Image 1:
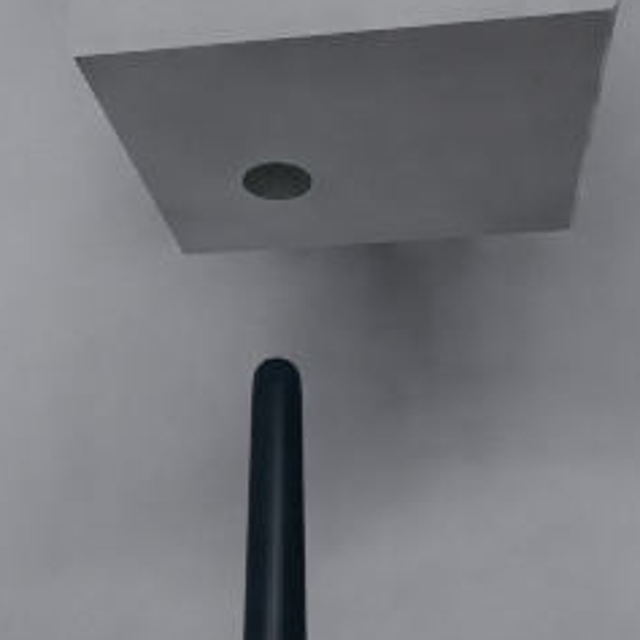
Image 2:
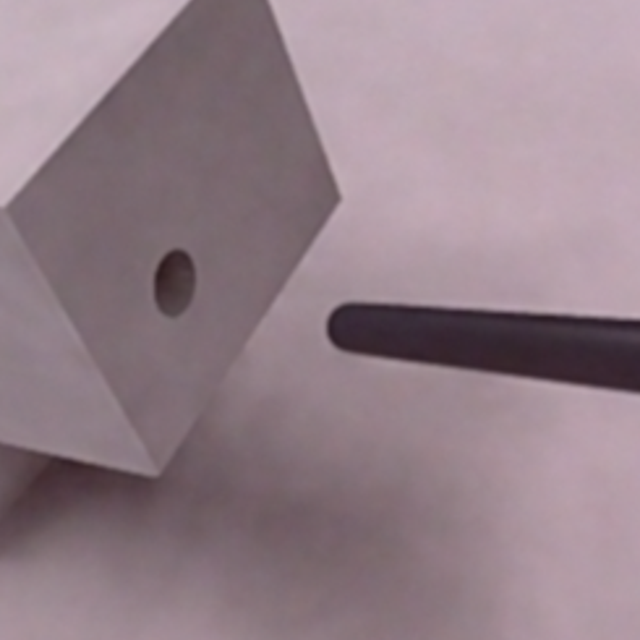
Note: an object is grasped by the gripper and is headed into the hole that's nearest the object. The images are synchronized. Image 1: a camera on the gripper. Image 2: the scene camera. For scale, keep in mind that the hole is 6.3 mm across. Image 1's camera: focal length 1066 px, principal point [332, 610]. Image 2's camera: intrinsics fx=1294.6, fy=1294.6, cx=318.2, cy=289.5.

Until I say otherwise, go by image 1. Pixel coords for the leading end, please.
[277, 360]

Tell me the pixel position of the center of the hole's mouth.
[277, 182]

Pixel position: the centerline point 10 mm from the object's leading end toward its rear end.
[276, 466]

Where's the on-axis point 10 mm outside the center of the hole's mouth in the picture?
[277, 287]

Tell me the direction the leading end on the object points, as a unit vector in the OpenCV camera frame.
[0.00, -0.98, 0.18]

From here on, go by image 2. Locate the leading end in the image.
[330, 325]

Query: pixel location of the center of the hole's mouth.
[175, 283]

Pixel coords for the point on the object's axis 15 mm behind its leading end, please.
[491, 342]

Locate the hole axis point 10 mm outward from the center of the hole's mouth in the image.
[267, 294]

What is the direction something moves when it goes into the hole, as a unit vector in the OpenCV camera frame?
[-0.85, -0.10, 0.52]

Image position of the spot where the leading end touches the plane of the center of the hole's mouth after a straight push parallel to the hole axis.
[182, 305]

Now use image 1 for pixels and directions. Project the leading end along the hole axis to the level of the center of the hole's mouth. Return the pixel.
[277, 196]

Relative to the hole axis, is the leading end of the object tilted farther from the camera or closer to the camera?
farther

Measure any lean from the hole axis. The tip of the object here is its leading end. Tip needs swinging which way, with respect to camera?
Toward the camera.

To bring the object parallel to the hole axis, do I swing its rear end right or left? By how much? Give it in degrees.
0°

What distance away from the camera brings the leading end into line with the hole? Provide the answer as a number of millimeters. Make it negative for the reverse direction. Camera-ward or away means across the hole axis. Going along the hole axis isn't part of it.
-2.5

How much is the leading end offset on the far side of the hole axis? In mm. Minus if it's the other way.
2.5

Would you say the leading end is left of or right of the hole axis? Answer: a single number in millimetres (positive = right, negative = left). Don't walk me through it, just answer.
0.0
